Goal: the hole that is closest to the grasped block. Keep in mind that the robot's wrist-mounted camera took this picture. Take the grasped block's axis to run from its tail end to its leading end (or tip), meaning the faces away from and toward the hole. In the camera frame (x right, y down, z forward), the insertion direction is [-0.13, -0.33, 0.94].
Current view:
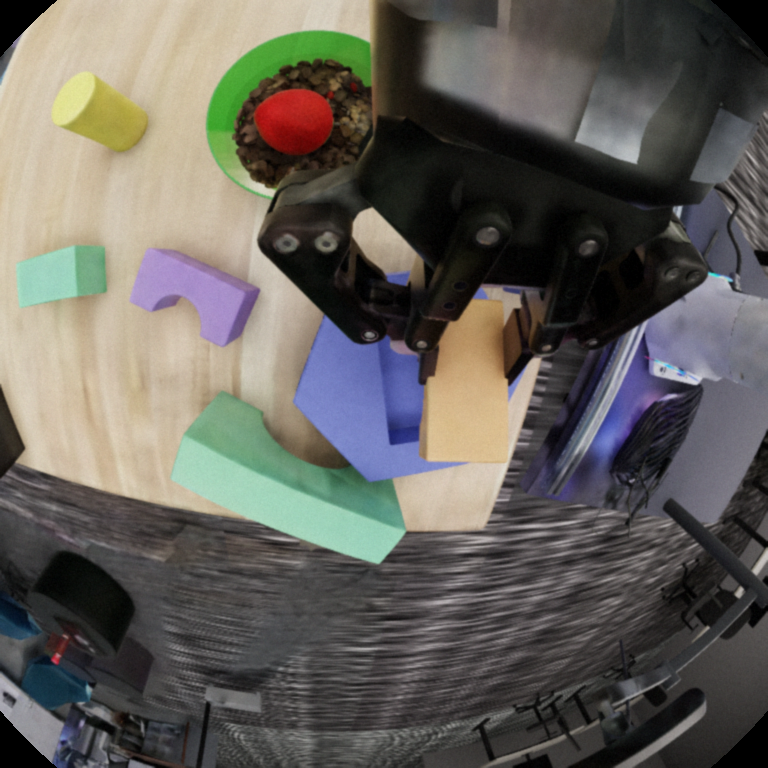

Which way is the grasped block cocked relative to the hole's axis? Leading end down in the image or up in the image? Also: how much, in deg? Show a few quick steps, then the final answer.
Leading end at [453, 389]
30 mm back along its center line: [464, 381]
If it were straight, that would be at [472, 410]
The difference has a component of 26.7 px up in the image
At about 1.96 px/mm, that's 26.7 / 1.96 = 13.6 mm
Its tail end leans asin(13.6 / 30) = 27° that way, so its leading end points down in the image
Answer: 27° down

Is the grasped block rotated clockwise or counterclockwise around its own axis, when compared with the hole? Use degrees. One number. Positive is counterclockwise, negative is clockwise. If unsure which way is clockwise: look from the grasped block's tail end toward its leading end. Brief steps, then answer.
Across its leading end, its midline runs from [452, 323] to [452, 458]
Matched to the hole, that would run from [442, 324] to [463, 457]
So it's rolled about 9° clockwise
Answer: -9

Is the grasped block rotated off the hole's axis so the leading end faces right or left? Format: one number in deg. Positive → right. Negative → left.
8

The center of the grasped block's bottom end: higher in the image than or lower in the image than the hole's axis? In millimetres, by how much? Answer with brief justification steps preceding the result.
Leading end at [453, 389], hole at [417, 383]
Gap along the axis ≈ 25.7 mm
Pushed straight in, it lands at [440, 375]
Its miss has a component of 7.1 px up in the image
Scale that way ≈ 1.52 px/mm
Offset = 7.1 / 1.52 = 4.7 mm
Answer: 4.7 mm higher

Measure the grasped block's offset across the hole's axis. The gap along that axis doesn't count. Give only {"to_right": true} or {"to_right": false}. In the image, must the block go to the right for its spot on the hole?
{"to_right": false}

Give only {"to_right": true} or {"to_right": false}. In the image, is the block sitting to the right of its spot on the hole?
{"to_right": true}

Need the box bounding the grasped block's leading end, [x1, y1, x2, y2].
[418, 322, 485, 458]

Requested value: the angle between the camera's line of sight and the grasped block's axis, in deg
12
